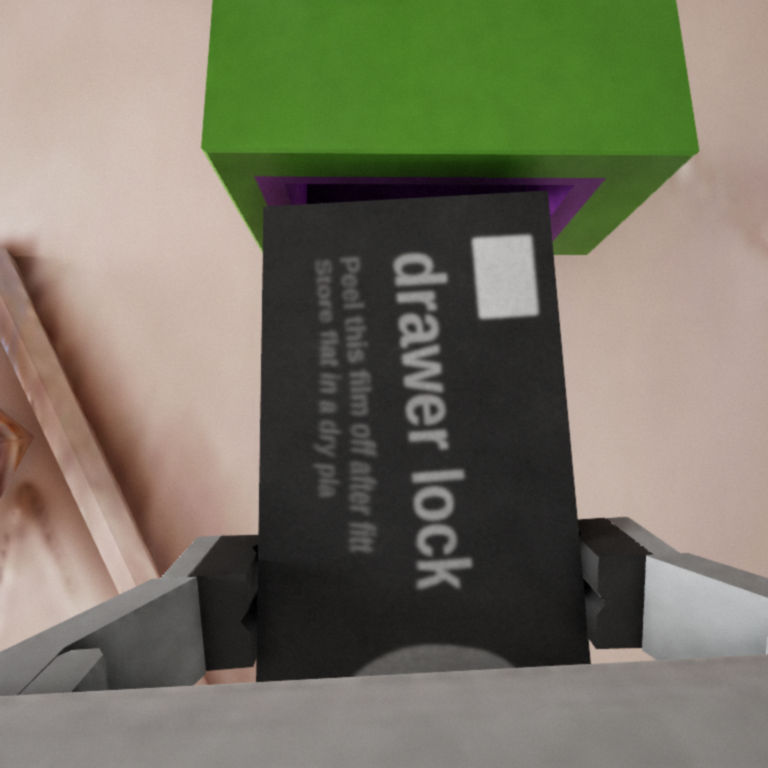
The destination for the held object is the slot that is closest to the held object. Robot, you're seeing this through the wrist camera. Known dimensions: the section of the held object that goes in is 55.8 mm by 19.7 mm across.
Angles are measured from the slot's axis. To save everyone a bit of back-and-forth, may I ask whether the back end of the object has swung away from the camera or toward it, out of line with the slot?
Away
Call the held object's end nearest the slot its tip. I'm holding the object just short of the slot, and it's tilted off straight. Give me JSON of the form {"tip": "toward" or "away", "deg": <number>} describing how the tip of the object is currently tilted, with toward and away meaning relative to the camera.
{"tip": "toward", "deg": 9}
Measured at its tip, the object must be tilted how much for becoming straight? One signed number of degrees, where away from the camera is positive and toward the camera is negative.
+9°
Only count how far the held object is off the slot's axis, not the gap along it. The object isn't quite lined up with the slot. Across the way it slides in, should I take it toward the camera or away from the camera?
away
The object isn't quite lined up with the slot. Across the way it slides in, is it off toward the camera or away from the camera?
toward
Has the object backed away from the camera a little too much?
No
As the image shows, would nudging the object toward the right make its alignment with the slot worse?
No
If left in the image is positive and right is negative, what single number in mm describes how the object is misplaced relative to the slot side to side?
+4.6 mm
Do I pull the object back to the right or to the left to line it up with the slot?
right
